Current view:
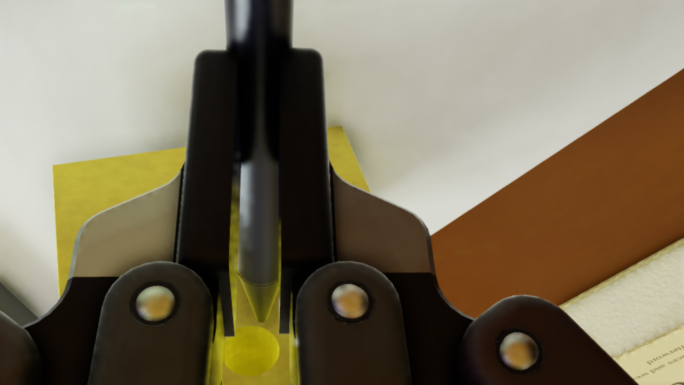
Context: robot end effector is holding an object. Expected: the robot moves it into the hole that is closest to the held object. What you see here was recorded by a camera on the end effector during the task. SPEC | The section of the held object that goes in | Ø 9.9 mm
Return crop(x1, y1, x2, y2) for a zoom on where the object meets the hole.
crop(150, 190, 340, 380)
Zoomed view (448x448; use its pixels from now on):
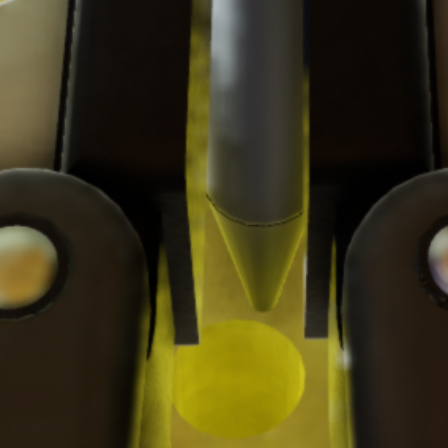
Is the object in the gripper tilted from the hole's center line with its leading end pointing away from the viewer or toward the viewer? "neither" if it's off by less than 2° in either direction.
neither
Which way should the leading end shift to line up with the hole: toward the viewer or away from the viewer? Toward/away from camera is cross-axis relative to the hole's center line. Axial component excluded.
Toward
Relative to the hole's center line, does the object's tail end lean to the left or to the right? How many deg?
Left, 1°
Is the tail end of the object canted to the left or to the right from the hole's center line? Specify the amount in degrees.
Left, 1°
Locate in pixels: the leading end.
(263, 301)
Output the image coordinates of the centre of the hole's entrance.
(236, 377)
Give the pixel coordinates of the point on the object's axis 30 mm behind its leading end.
(261, 97)
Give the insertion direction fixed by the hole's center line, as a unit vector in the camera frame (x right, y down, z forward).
[-0.08, 0.68, 0.73]
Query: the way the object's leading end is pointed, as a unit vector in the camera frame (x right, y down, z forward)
[-0.07, 0.68, 0.73]
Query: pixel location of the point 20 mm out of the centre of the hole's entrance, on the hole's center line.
(235, 252)
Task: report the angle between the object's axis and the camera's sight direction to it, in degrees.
33°
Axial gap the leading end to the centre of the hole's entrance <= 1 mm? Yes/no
No
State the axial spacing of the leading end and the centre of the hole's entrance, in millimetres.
3.3 mm
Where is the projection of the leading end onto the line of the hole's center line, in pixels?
(236, 358)
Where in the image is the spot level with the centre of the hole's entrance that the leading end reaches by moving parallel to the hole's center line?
(263, 320)
